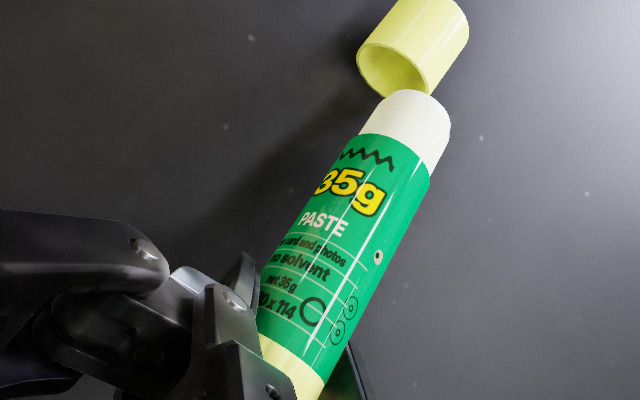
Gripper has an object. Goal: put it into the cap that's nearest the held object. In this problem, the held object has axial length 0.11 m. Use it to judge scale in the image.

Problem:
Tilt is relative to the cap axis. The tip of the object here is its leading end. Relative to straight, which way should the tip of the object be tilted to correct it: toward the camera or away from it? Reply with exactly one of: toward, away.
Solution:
toward
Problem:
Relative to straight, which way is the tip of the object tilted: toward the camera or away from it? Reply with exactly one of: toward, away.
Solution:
away
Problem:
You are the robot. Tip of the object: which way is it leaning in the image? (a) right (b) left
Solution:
b
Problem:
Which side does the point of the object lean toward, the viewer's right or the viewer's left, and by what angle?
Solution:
The viewer's left, 3°
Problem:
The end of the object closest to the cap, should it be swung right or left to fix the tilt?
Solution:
It should be swung right.
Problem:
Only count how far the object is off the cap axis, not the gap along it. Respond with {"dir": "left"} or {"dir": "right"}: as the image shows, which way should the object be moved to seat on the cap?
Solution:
{"dir": "left"}
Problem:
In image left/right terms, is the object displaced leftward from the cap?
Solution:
No
